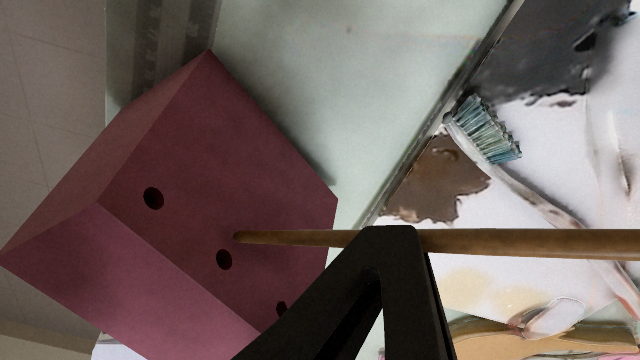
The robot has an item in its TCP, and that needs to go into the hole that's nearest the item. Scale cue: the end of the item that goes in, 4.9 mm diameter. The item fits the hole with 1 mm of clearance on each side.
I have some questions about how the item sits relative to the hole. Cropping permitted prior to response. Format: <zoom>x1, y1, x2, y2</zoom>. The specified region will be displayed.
<zoom>200, 180, 300, 280</zoom>
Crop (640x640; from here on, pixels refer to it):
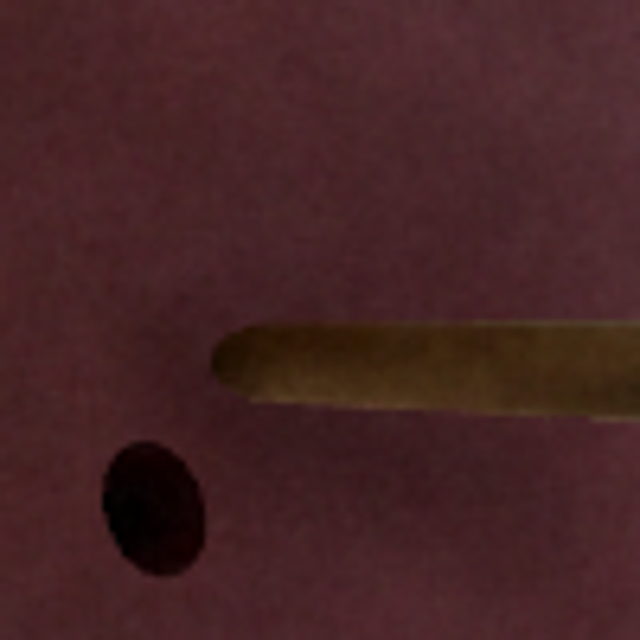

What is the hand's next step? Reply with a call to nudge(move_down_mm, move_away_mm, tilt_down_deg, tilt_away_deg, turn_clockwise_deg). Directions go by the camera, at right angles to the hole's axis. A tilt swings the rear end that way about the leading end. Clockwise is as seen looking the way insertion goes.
nudge(5.6, -6.8, -16, 5, 0)
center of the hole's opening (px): [155, 509]
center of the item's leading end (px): [229, 361]
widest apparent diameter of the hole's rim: 141 px
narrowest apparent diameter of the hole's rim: 99 px
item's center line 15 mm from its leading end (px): [454, 366]
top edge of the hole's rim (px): [131, 442]
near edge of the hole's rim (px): [107, 528]
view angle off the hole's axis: 46.5°
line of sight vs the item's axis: 45.9°
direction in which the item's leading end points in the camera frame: [-0.83, 0.05, 0.56]
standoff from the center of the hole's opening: 2 mm
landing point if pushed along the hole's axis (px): [205, 370]
